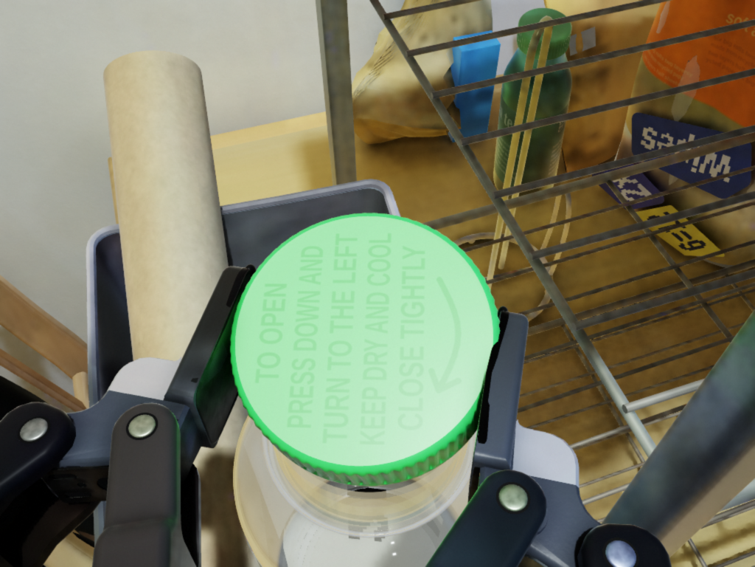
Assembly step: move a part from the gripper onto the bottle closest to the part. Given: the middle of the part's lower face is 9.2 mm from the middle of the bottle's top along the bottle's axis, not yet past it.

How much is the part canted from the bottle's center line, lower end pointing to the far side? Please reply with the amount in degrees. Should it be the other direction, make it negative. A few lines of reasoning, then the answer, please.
Lower end at [370, 354]
10 mm back along its center line: [365, 342]
If it were straight, that would be at [369, 330]
The difference has a component of 10.3 px to the near side
At about 3.84 px/mm, that's 10.3 / 3.84 = 2.7 mm
Its upper end leans asin(2.7 / 10) = 16° that way, so its lower end points to the far side
Final answer: 16
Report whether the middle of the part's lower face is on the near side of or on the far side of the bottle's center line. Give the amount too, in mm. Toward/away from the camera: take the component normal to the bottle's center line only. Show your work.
Lower end at [370, 354], bottle at [370, 395]
Gap along the axis ≈ 9.2 mm
Pushed straight on, it lands at [370, 373]
Its miss has a component of 21.2 px to the far side
Scale that way ≈ 3.68 px/mm
Offset = 21.2 / 3.68 = 5.8 mm
Final answer: 5.8 mm to the far side
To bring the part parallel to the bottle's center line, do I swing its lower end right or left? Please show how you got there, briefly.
Lower end at [370, 354]
10 mm back along its center line: [365, 342]
If it were straight, that would be at [369, 330]
The difference has a component of 4.3 px left
At about 4.54 px/mm, that's 4.3 / 4.54 = 0.9 mm
Its upper end leans asin(0.9 / 10) = 5° that way, so its lower end points right
Final answer: Left
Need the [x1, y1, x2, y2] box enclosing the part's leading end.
[245, 237, 499, 486]
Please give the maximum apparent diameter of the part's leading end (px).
256
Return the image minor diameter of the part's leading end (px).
245
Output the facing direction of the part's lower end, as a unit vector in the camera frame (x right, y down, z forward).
[0.09, 0.36, 0.93]
